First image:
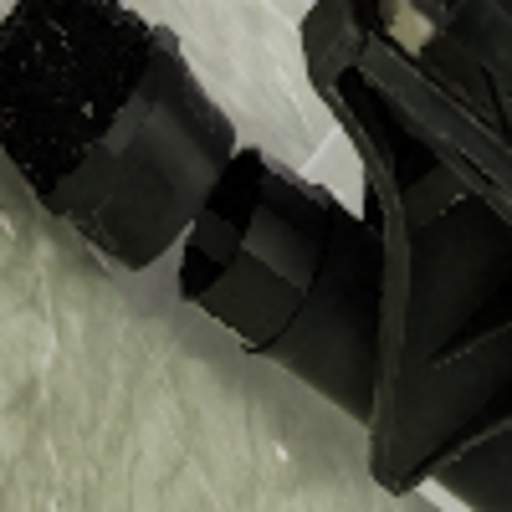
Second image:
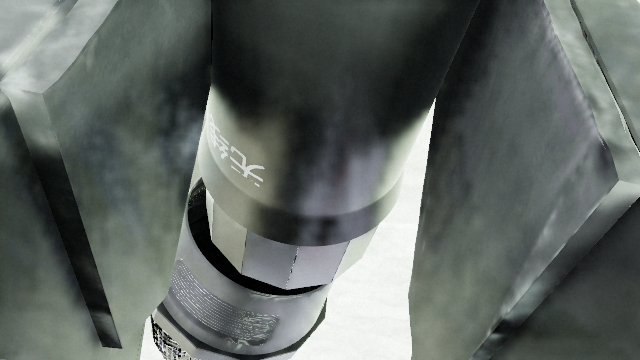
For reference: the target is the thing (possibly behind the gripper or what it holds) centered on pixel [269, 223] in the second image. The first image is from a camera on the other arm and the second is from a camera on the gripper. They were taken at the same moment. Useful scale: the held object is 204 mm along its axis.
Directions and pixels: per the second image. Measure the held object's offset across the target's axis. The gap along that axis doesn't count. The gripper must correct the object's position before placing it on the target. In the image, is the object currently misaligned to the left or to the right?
To the right

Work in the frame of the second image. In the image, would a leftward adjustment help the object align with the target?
Yes

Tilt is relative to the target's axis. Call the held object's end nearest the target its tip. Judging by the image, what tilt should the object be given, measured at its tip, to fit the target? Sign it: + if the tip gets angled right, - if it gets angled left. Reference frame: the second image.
-10°

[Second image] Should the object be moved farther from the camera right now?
Yes

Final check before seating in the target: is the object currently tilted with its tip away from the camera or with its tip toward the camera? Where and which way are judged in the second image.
It is tilted with its tip 11° away from the camera.

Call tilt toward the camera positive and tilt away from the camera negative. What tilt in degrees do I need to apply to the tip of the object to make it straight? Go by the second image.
+11°
